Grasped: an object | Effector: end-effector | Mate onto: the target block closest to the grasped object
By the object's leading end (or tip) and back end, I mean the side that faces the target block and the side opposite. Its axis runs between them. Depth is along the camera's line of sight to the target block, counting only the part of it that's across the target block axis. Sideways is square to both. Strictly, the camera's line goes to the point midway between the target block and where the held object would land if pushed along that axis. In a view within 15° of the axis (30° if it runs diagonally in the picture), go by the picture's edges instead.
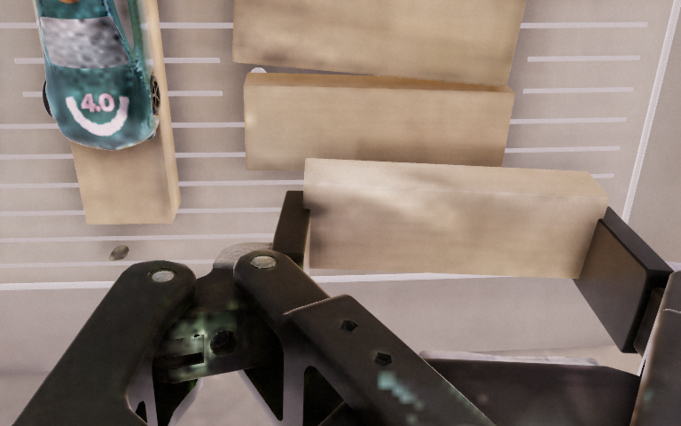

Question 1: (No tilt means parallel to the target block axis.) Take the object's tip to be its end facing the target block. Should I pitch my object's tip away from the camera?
Yes.
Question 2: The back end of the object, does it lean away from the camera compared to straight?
Yes
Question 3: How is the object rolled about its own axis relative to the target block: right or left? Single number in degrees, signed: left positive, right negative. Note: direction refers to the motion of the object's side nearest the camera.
-1
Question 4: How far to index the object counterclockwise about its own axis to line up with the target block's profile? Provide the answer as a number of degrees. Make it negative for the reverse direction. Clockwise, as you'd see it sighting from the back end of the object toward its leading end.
1
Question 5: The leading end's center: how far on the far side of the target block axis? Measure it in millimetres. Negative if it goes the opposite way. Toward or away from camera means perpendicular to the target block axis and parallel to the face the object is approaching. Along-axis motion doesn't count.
21
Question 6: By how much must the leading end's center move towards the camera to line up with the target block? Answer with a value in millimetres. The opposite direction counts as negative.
21
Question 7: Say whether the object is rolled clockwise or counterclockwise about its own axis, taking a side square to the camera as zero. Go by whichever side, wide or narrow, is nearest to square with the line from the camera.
Clockwise
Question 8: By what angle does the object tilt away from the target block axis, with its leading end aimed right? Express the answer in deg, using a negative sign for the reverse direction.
3
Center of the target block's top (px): [378, 134]
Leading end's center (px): [441, 205]
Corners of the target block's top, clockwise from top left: [243, 84], [515, 94], [499, 179], [245, 172]
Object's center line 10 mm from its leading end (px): [448, 224]
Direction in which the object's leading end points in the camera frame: [-0.02, -0.51, 0.86]
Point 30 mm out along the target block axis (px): [391, 176]
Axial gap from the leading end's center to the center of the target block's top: 15 mm
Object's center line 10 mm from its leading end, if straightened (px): [449, 222]
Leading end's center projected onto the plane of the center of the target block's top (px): [431, 182]
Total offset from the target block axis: 22 mm
